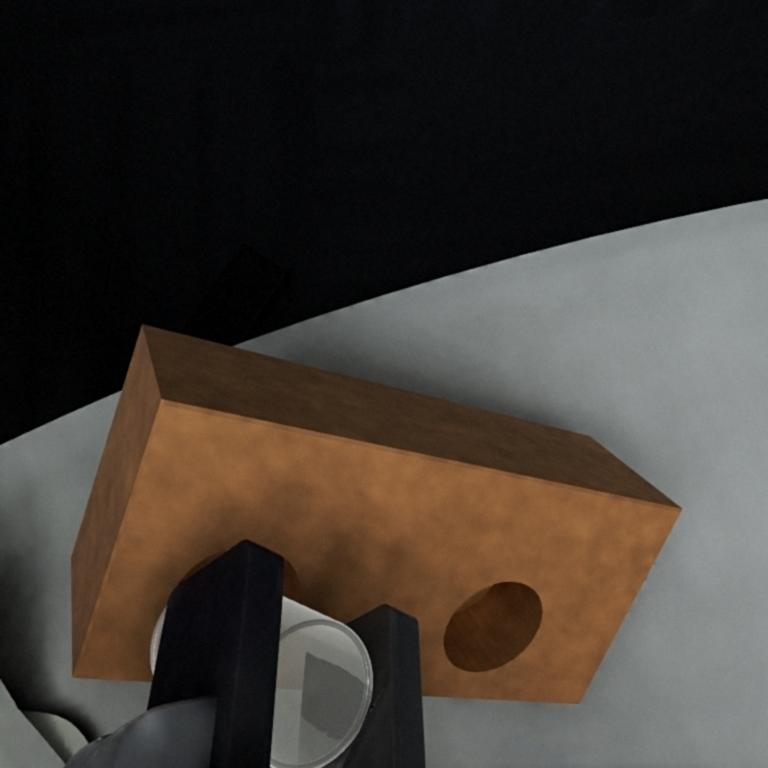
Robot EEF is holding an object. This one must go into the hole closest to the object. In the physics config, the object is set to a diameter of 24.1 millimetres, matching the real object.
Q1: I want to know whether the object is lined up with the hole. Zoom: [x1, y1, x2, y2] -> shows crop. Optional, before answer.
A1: [10, 418, 360, 768]
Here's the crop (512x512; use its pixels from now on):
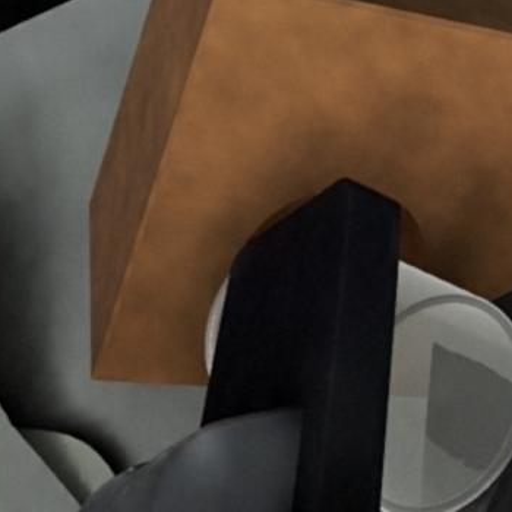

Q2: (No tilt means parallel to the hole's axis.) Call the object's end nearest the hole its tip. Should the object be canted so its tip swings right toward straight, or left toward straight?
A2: Right

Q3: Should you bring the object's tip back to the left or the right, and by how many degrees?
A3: The right, 20°

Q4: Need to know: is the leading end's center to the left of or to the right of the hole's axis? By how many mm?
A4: 6 mm left

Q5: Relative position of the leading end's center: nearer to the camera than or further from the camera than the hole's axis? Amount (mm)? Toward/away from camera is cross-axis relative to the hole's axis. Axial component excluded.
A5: 0 mm

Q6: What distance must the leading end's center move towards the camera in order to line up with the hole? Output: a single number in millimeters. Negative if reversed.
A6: 0

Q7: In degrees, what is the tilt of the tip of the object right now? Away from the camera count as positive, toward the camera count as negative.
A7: +20°

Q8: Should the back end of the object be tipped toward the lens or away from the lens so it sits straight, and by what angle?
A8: Away from the lens, 20°

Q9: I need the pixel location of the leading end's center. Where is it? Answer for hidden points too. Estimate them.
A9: (300, 327)

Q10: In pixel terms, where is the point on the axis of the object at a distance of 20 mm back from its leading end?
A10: (377, 370)

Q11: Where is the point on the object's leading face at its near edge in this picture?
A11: (264, 241)

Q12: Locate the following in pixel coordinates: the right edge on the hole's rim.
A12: (423, 238)

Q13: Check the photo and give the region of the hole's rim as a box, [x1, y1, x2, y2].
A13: [234, 188, 424, 346]

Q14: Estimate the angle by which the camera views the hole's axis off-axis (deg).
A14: 39

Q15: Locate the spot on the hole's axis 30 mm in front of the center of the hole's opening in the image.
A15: (383, 440)

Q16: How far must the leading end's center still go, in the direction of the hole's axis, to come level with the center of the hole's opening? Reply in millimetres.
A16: 8 mm

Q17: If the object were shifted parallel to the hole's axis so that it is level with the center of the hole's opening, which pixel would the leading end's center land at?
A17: (290, 284)

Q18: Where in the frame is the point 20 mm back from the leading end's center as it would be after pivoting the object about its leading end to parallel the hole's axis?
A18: (330, 450)

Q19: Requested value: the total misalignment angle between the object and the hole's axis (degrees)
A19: 28
